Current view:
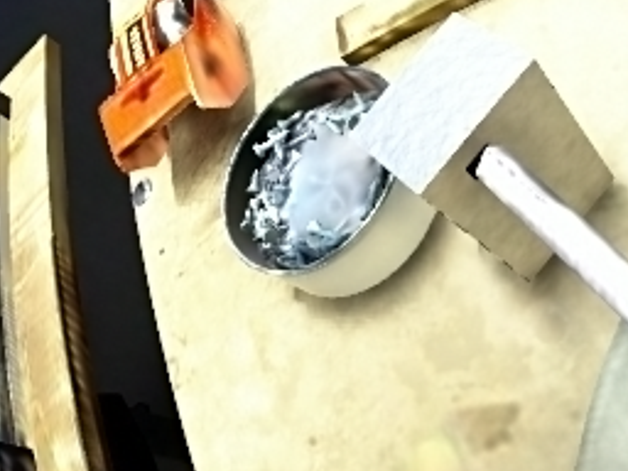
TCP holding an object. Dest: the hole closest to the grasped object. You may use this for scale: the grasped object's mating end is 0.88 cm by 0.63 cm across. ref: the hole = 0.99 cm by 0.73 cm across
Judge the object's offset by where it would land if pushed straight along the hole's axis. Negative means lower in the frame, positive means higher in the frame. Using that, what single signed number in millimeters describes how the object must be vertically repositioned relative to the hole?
-1.3 mm
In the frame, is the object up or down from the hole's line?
It's up from the line in the frame.
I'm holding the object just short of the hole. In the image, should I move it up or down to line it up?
down
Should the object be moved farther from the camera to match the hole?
Yes
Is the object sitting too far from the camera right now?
No
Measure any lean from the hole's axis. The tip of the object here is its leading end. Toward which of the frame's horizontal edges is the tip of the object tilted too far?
Toward the top edge
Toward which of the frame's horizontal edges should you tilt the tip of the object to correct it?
Toward the bottom edge
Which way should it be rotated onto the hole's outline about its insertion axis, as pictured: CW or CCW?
CW
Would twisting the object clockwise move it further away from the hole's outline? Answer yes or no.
No
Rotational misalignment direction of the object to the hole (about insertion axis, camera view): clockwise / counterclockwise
counterclockwise
